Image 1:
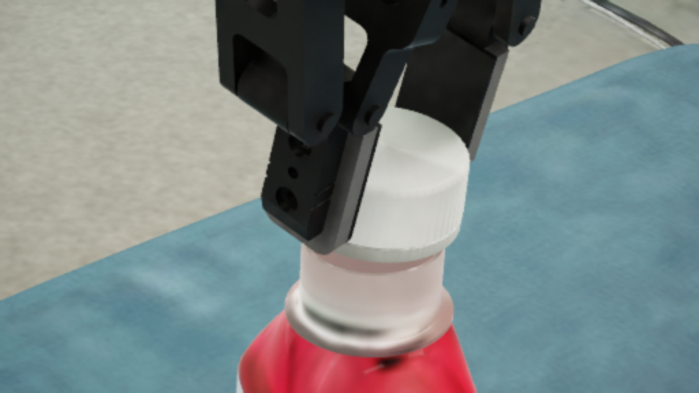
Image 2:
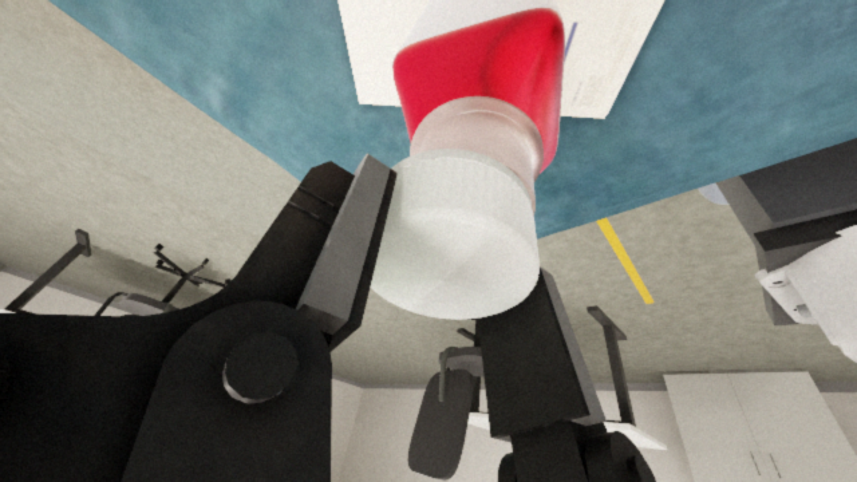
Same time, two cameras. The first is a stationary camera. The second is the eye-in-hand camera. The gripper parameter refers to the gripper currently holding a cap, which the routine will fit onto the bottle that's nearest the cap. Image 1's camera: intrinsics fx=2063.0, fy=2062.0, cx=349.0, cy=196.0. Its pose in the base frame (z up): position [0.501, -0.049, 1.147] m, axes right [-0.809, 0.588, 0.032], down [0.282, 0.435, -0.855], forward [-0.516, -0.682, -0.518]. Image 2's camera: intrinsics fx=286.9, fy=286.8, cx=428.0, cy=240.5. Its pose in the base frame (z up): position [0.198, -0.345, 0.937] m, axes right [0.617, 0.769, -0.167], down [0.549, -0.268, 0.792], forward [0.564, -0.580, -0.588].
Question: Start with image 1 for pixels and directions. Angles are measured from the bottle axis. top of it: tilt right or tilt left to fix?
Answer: left
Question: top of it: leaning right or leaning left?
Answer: right
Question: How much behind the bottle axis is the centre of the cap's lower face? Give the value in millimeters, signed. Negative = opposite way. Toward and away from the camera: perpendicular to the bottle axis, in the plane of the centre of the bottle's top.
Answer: 4.4
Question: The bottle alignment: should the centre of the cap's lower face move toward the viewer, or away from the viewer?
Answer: toward
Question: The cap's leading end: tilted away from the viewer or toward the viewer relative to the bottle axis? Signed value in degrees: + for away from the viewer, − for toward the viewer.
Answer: 2
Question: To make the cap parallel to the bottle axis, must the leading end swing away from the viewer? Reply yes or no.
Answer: no
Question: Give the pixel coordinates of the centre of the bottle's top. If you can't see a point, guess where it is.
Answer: (373, 236)
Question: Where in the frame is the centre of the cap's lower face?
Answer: (375, 214)
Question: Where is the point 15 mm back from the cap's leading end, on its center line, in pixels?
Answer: (382, 162)
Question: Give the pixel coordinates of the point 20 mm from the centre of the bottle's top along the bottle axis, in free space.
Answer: (377, 164)
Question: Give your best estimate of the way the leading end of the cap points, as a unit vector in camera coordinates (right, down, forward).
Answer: [-0.10, 0.83, 0.55]
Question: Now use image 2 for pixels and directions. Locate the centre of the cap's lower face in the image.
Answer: (450, 218)
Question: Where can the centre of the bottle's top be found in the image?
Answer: (468, 211)
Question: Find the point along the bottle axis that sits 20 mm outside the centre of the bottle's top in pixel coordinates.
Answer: (460, 275)
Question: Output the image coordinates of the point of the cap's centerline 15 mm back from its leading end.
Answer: (444, 264)
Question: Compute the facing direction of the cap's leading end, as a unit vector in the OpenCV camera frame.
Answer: [0.13, -0.75, 0.64]
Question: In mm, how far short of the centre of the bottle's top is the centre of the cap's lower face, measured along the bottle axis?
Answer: 3.5 mm
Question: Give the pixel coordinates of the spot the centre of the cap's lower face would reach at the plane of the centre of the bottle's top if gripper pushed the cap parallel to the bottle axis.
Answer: (451, 208)
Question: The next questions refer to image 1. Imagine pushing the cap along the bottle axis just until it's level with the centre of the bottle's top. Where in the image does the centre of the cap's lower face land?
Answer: (375, 226)
